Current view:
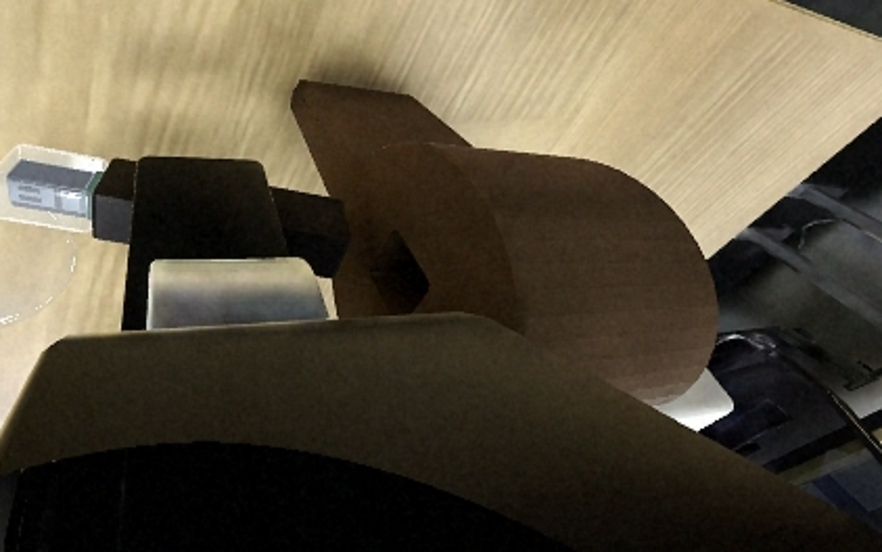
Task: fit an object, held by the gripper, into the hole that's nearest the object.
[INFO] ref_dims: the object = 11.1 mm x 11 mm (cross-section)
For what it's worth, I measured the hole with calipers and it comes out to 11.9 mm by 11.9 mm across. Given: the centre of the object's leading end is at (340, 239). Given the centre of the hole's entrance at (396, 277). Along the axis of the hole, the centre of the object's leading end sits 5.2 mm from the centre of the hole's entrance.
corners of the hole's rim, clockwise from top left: (395, 226), (432, 285), (398, 331), (368, 271)
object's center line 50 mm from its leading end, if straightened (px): (44, 235)
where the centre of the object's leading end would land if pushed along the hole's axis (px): (364, 239)

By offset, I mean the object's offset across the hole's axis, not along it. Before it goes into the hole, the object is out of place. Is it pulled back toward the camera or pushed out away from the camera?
Pushed out

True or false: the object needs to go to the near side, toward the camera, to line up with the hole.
True

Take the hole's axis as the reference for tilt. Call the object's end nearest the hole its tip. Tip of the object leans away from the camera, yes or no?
No

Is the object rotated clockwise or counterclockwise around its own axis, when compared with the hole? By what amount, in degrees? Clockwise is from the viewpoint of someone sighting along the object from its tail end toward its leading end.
0 degrees

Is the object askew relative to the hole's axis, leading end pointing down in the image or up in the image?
down

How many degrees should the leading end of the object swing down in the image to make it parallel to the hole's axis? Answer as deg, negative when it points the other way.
-9

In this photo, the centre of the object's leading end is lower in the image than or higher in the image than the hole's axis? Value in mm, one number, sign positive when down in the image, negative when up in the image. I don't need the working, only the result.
-6.6

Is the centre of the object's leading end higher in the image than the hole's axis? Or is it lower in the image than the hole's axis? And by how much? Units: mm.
higher, 6.6 mm
